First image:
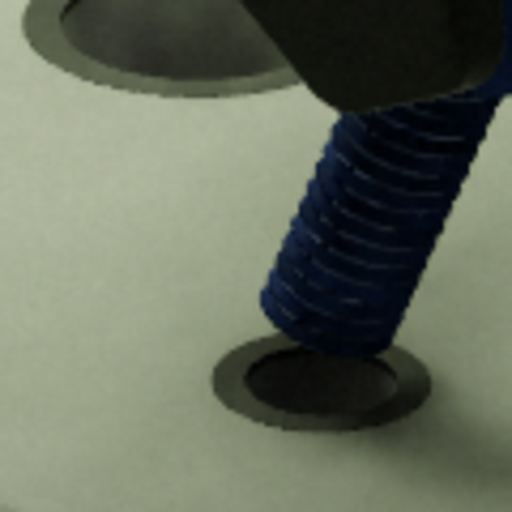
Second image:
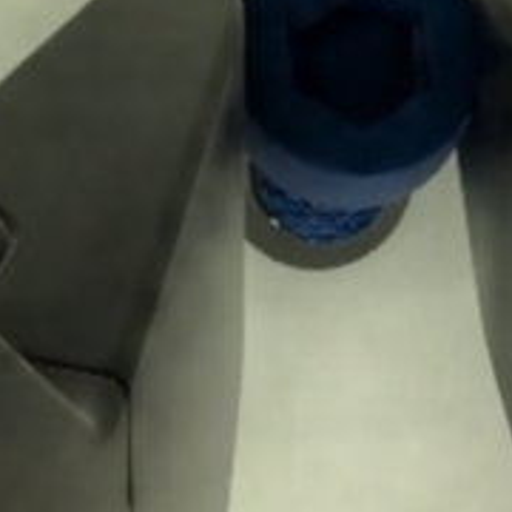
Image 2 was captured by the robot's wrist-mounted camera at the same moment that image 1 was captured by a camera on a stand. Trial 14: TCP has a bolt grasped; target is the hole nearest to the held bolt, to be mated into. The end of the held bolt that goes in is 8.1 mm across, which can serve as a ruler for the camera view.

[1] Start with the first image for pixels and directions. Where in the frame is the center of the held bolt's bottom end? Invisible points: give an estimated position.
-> (324, 321)

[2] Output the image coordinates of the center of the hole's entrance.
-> (321, 380)

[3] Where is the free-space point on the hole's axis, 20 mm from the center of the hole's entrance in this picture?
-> (326, 63)

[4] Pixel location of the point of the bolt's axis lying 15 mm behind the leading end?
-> (418, 109)

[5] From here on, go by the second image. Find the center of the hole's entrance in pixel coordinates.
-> (317, 167)

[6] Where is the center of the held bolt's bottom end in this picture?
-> (321, 177)

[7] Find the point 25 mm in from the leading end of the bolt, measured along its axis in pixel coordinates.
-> (352, 66)

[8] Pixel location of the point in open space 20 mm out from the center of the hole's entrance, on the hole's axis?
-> (400, 202)

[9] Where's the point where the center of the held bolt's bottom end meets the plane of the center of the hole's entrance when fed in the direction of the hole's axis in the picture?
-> (309, 171)

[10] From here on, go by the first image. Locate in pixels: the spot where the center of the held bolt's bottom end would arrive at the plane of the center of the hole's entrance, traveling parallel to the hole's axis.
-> (324, 375)

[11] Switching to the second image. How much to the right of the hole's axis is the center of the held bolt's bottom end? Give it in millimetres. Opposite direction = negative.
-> -0.5

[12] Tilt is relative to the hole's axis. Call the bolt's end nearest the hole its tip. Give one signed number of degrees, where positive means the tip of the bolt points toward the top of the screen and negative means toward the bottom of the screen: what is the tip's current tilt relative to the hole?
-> -18.3

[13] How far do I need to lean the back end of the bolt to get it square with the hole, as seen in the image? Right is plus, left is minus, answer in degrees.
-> 8.7°

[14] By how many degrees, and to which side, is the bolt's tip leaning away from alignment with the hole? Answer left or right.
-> 8.7 degrees, right

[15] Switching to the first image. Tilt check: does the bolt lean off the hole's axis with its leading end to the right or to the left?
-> Left

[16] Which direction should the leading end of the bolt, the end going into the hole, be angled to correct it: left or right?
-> right
